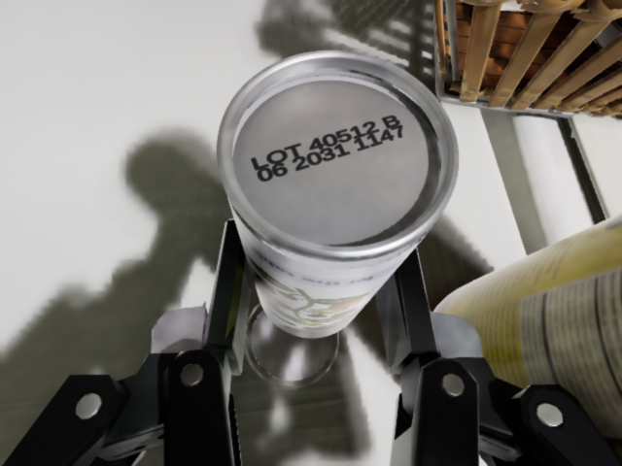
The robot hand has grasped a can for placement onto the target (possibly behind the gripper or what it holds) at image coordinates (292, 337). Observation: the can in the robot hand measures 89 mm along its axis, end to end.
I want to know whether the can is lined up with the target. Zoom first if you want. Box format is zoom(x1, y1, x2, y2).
zoom(200, 80, 540, 420)
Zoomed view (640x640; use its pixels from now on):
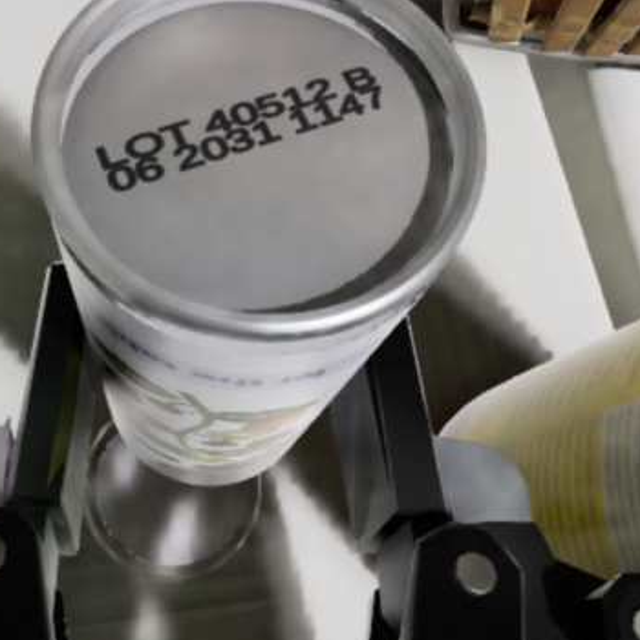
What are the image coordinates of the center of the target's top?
[173, 483]
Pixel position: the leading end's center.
[209, 382]
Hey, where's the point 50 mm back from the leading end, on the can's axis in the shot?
[228, 289]
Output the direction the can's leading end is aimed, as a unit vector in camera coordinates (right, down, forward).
[-0.05, 0.37, 0.93]
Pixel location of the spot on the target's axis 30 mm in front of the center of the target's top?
[193, 465]
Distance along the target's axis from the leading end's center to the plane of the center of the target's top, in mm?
Hard to tell from nearly end-on: roughly 20 to 38 mm. A look from the side would help.
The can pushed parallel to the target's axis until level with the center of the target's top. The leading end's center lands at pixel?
[192, 407]
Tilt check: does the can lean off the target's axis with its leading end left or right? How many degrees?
right, 6°
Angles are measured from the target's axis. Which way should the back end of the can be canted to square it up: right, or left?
It should be canted right.
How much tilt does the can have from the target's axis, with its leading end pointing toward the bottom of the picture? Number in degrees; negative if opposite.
1
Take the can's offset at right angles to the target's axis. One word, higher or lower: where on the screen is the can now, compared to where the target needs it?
higher
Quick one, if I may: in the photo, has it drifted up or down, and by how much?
Up, 17.2 mm
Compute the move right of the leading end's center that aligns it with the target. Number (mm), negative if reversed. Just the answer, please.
-3.9
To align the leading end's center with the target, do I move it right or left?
left
